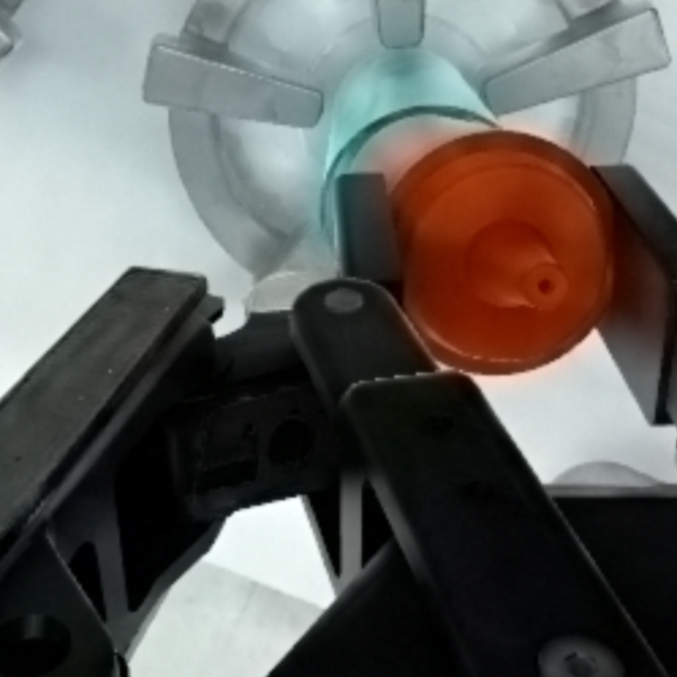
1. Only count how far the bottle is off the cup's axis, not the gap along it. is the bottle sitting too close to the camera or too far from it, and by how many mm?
too close to the camera, 5.6 mm
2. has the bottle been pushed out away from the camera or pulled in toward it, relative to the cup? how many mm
pulled in toward the camera, 5.6 mm
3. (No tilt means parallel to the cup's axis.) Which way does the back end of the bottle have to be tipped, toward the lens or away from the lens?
Away from the lens
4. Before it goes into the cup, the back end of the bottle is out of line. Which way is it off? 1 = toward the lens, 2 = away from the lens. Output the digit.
1
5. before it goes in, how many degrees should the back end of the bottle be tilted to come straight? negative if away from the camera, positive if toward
-13°
